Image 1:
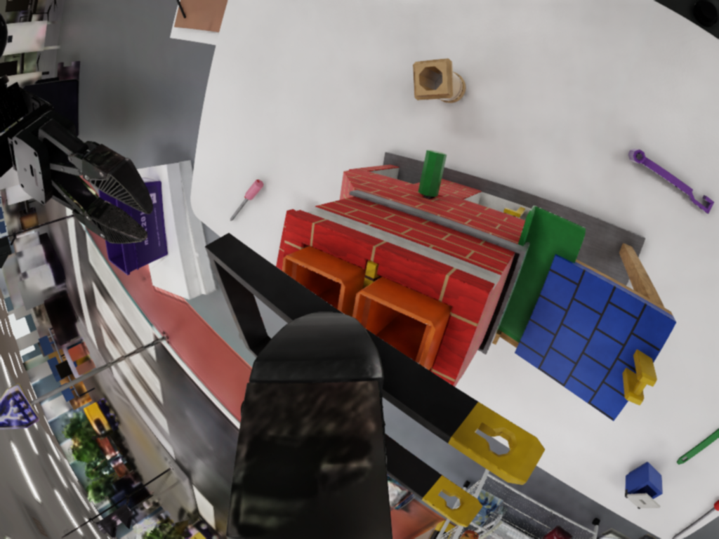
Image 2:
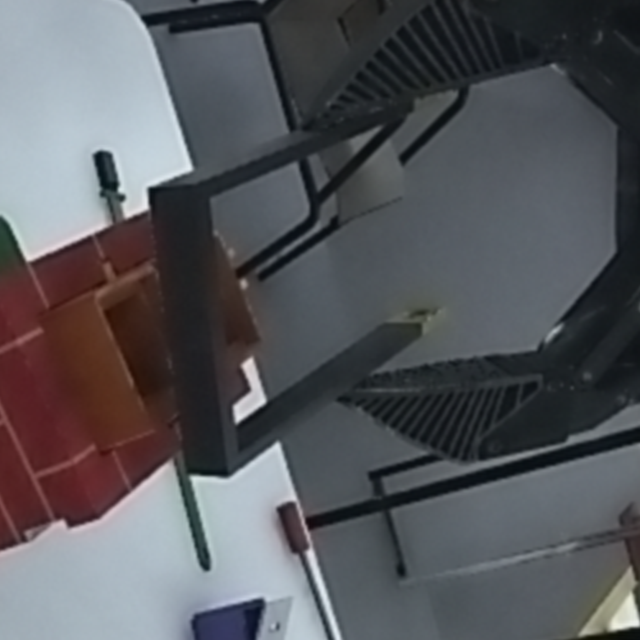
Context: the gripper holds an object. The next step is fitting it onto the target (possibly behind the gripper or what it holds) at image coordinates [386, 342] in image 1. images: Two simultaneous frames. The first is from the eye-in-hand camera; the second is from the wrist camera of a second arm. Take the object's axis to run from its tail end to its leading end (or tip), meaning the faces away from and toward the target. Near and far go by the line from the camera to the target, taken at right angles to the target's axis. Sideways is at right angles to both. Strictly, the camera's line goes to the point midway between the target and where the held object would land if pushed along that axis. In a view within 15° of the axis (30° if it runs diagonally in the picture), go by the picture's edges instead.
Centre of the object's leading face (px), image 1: (350, 373)
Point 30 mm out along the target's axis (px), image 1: (351, 373)
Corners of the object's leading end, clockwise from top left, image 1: (228, 232), (549, 444), (482, 505), (263, 334)
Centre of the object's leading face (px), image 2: (303, 264)
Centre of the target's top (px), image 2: (219, 302)
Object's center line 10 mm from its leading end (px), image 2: (333, 263)
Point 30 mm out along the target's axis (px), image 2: (303, 266)
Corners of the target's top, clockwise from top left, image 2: (166, 252), (219, 225), (268, 346), (220, 383)
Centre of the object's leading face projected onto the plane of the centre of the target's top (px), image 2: (218, 301)
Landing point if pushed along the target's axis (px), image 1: (385, 341)
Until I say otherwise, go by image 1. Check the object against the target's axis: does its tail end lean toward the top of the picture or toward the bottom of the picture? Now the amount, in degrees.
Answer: 0.1° down
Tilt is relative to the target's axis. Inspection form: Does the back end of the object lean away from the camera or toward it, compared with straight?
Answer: The back end leans 20.1° away from the camera.
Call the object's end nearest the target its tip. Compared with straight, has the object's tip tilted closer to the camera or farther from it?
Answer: Closer to the camera.
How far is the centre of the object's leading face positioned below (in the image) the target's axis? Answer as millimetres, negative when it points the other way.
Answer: -1
